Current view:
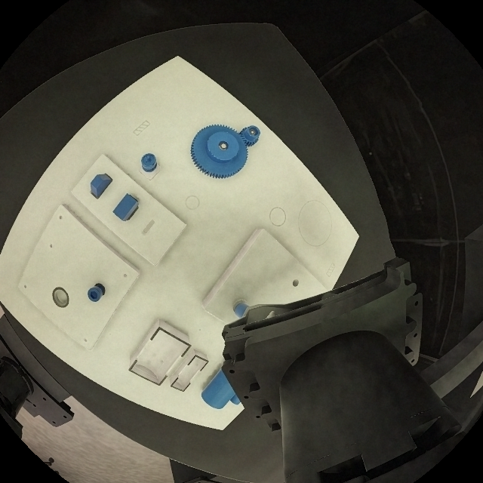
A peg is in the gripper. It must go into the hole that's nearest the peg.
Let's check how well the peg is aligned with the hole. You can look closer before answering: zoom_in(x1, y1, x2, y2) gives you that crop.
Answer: zoom_in(200, 270, 300, 370)
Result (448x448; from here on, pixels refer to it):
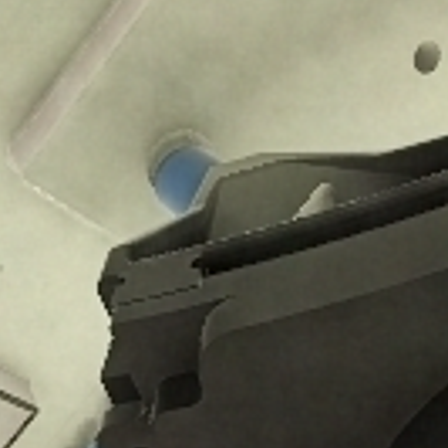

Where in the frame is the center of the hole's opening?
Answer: x=180, y=164

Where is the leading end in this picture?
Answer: x=187, y=179

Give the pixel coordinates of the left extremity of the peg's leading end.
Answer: x=153, y=184

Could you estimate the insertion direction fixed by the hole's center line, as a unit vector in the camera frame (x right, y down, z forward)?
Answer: [-0.37, -0.03, 0.93]

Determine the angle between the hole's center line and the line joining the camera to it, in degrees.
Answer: 29 deg

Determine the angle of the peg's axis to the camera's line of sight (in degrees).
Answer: 26 deg

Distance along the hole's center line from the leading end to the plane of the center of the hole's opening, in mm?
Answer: 12 mm

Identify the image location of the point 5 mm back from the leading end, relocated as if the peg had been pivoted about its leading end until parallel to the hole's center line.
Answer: x=195, y=187

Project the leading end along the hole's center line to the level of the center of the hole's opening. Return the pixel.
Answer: x=169, y=163

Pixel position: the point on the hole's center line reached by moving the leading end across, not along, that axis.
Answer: x=199, y=180

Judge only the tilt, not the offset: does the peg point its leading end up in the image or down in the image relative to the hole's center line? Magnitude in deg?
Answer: Down, 5 deg

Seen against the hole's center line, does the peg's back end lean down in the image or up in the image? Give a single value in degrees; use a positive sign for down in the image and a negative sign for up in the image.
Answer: -5
